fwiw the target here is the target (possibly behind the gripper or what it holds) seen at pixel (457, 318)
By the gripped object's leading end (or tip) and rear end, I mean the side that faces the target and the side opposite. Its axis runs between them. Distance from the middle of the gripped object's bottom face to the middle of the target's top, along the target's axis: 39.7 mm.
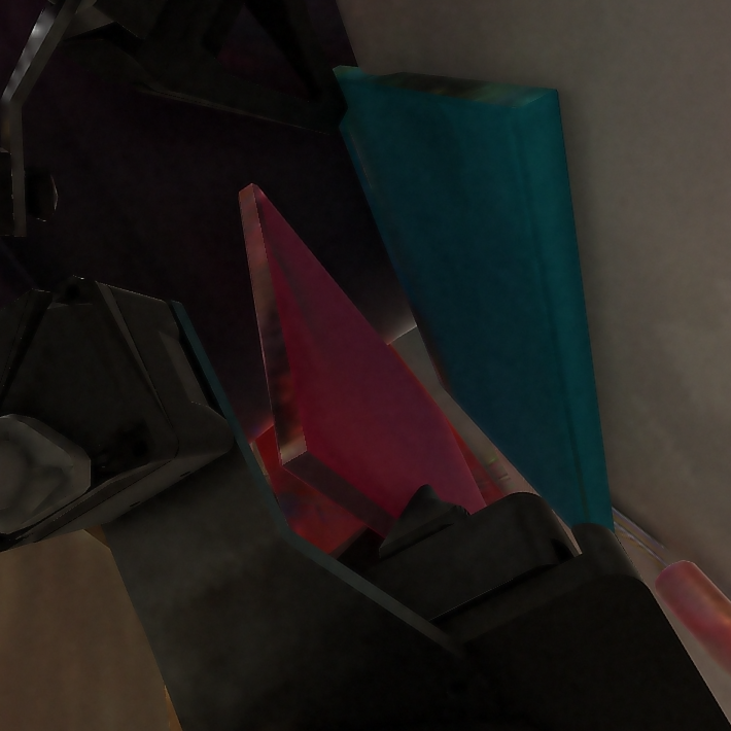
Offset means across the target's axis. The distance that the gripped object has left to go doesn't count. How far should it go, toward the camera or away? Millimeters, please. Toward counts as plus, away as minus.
+6 mm
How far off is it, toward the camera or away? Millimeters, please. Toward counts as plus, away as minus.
-6 mm
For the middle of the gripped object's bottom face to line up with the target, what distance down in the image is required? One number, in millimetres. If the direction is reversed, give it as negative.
-29
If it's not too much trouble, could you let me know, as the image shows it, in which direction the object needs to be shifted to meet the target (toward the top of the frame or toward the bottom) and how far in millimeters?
Toward the top of the frame, 29 mm
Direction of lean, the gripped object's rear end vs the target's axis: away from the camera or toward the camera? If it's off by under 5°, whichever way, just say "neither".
away
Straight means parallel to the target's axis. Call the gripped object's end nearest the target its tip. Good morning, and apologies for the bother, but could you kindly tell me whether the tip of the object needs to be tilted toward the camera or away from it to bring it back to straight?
Away
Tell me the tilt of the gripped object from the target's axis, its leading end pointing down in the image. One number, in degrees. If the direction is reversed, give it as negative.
-1
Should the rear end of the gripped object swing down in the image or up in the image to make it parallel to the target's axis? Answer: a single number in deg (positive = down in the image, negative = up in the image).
-1
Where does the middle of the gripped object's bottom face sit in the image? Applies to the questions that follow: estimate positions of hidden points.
[411, 422]
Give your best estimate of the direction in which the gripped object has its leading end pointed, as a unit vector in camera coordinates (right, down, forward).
[0.85, -0.52, -0.13]
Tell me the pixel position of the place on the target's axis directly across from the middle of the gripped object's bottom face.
[379, 362]
